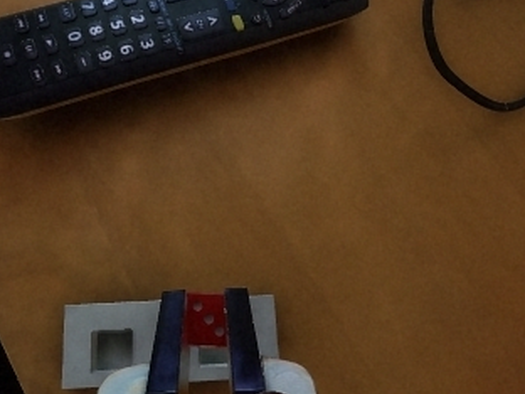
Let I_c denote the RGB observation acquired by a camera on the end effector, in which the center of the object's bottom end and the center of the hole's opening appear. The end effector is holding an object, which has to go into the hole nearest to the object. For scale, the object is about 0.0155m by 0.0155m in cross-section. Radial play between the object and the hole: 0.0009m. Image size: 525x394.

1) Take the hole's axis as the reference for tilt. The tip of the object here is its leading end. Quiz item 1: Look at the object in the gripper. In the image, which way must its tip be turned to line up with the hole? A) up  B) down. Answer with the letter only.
A
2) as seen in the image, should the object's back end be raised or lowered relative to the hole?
it should be lowered.
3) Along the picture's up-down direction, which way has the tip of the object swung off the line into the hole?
Downward
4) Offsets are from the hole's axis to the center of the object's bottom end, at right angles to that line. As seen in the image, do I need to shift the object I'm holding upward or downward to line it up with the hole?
downward
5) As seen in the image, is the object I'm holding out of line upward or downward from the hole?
upward
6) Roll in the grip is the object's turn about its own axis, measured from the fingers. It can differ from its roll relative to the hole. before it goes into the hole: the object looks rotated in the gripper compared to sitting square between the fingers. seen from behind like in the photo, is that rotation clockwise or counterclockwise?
clockwise
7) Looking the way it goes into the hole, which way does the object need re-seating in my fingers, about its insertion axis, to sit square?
Counterclockwise
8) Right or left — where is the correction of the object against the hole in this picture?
Right
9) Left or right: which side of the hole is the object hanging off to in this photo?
left
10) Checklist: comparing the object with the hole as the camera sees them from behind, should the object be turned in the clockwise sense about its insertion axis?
No
